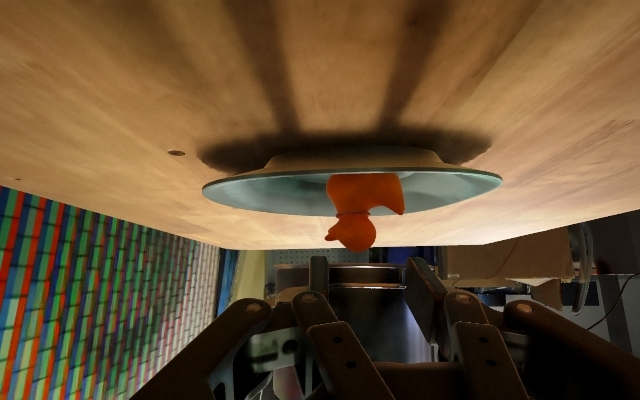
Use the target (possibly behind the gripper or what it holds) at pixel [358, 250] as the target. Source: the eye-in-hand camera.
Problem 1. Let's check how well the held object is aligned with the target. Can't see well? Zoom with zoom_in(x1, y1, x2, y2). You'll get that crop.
zoom_in(190, 130, 460, 400)
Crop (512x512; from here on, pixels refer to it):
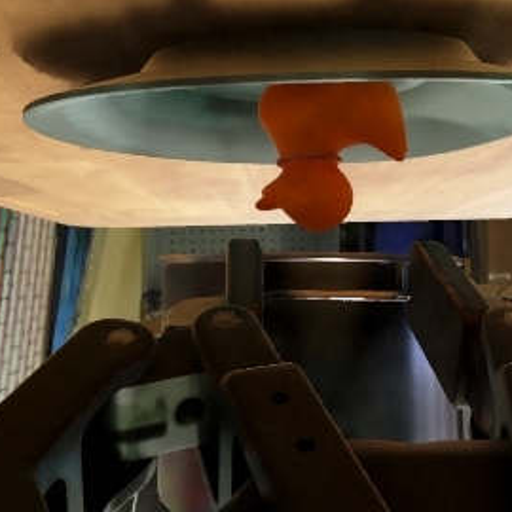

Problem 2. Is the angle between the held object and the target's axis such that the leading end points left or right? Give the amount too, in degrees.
1 degree right

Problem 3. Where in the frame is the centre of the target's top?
(318, 228)

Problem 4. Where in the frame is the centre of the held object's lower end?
(306, 258)

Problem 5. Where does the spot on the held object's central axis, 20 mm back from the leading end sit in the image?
(307, 322)

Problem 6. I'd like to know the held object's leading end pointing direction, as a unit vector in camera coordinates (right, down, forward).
[0.00, -0.98, 0.22]

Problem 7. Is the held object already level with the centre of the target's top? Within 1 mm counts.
no

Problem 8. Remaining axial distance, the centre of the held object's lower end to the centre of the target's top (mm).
10 mm

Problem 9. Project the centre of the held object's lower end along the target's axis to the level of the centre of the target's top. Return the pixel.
(305, 228)

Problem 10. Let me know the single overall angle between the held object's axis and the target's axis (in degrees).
1
